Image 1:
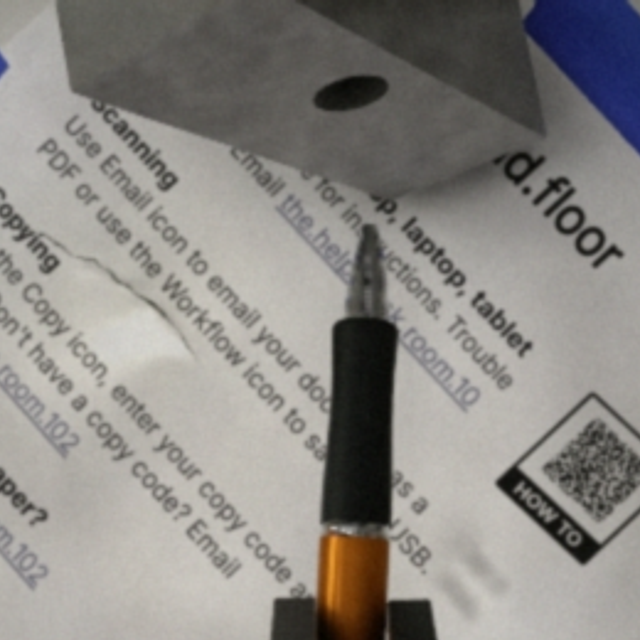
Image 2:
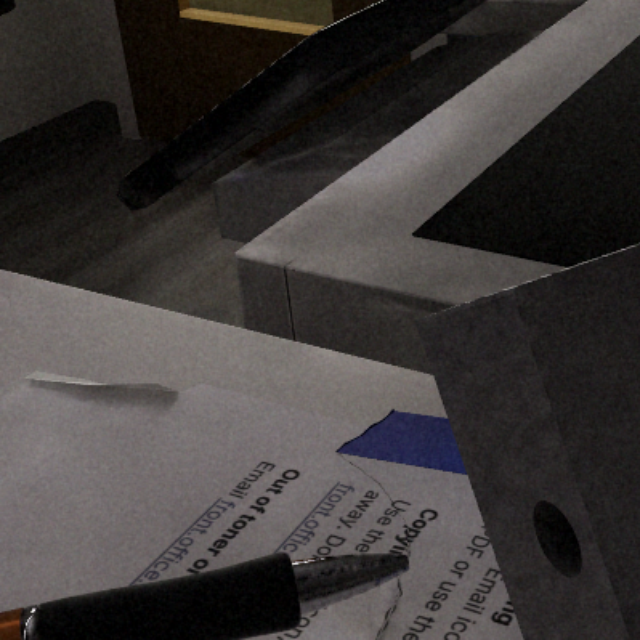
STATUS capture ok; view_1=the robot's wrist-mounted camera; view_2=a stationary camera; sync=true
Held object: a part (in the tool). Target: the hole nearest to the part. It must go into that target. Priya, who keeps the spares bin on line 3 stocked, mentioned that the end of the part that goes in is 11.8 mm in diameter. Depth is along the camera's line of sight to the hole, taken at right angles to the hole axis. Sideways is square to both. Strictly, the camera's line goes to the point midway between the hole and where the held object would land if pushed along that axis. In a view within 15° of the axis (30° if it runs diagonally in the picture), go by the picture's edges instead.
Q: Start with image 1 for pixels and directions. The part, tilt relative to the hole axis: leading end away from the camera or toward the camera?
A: Away
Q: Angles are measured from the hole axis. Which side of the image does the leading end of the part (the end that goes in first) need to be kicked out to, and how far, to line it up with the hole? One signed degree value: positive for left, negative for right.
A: 13°
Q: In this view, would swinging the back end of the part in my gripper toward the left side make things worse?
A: Yes
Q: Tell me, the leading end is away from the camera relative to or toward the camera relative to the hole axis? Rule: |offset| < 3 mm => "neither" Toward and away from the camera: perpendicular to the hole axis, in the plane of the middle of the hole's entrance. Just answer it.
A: Toward
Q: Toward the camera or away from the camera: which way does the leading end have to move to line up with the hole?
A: Away
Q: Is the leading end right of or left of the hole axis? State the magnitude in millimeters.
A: 1.1 mm left
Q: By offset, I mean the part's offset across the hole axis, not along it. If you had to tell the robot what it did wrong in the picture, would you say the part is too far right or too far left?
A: I'd say it's too far left.
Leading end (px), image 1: [370, 226]
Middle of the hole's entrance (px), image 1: [350, 93]
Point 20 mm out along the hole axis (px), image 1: [371, 196]
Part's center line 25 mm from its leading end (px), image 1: [363, 364]
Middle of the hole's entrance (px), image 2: [556, 539]
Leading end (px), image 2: [407, 562]
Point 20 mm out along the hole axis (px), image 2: [458, 587]
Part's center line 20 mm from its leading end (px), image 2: [280, 591]
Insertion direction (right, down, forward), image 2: [0.83, -0.30, 0.48]
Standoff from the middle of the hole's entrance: 28.0 mm
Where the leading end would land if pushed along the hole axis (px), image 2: [551, 495]
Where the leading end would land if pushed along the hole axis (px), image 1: [341, 75]
